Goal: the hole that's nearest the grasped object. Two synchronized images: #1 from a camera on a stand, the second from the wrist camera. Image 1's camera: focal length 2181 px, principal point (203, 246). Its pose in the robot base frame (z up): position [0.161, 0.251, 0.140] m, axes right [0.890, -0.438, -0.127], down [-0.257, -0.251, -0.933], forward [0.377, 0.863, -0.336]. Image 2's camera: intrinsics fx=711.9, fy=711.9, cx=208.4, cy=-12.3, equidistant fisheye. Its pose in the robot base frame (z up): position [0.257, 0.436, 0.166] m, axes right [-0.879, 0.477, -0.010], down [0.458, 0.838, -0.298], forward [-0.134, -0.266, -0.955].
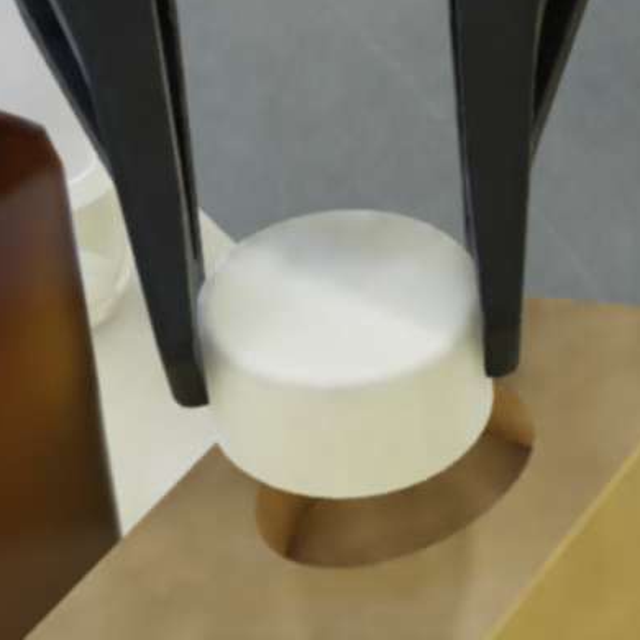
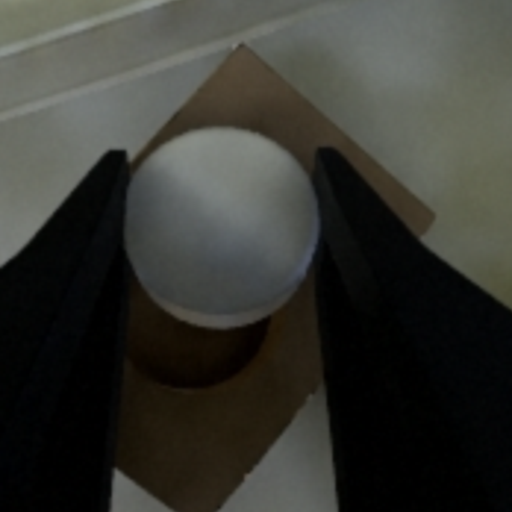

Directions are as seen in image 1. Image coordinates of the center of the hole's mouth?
(392, 468)
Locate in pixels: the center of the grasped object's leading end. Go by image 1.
(350, 399)
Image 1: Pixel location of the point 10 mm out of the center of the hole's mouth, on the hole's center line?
(362, 400)
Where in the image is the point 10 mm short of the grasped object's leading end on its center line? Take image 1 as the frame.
(342, 328)
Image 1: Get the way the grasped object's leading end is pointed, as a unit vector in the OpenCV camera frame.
[0.12, 0.79, 0.60]
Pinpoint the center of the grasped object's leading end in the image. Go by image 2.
(220, 239)
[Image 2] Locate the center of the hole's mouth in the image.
(200, 306)
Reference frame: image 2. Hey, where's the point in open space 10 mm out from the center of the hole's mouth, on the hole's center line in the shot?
(214, 306)
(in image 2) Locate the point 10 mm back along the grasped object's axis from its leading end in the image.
(220, 224)
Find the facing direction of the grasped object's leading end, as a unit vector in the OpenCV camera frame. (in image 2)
[0.02, 0.57, 0.82]
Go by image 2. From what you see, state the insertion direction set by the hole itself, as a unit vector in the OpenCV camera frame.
[-0.25, 0.42, 0.87]
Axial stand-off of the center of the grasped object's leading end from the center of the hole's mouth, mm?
17.5 mm
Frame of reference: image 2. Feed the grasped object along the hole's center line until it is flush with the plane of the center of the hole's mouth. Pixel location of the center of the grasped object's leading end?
(196, 247)
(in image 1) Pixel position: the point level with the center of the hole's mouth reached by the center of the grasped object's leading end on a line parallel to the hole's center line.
(405, 524)
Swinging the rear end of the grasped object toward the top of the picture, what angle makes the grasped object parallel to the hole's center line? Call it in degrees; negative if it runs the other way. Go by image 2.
-9
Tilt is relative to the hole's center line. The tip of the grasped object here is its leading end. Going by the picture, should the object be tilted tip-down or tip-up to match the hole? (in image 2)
tip-up
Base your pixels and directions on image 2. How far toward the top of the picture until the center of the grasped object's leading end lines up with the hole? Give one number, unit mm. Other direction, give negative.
-11.5
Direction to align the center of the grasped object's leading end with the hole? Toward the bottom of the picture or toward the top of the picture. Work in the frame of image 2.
down
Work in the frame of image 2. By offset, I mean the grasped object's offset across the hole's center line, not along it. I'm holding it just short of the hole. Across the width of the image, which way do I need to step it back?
To the right.
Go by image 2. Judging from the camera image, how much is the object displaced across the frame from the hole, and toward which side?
0.9 mm toward the left
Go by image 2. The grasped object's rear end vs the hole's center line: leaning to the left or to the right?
left
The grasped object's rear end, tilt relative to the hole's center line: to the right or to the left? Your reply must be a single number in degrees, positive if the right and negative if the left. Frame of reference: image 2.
-15
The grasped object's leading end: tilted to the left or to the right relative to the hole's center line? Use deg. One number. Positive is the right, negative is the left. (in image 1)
-13
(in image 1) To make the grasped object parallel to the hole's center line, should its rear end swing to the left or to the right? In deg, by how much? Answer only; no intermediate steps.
left, 13 degrees
